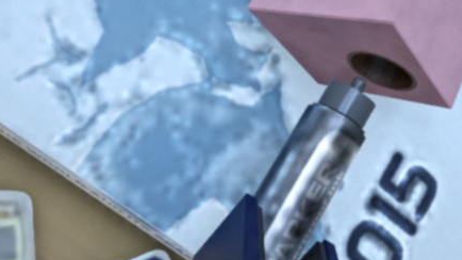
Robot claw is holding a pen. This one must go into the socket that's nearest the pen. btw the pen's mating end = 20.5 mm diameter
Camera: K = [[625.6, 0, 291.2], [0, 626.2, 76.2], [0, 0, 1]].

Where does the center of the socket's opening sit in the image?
(381, 71)

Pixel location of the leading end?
(362, 77)

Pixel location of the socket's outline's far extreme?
(375, 82)

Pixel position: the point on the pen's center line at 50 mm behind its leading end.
(279, 220)

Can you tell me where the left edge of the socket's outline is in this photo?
(350, 58)

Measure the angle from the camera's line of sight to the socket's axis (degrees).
67.8°

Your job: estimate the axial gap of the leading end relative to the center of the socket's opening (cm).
0.80 cm

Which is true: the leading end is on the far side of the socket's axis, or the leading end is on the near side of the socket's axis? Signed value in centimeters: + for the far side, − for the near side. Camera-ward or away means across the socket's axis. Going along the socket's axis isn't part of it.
-0.90

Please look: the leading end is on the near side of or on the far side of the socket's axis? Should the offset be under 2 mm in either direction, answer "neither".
Near side

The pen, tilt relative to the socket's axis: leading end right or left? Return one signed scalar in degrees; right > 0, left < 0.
+5.5

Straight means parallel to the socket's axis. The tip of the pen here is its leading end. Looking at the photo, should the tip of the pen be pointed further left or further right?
It should be pointed further left.

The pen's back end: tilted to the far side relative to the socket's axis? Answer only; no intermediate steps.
Yes

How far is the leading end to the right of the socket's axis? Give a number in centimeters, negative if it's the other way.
-0.47

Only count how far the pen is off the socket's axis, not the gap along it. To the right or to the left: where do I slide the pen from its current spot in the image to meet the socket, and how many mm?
To the right, 4.7 mm
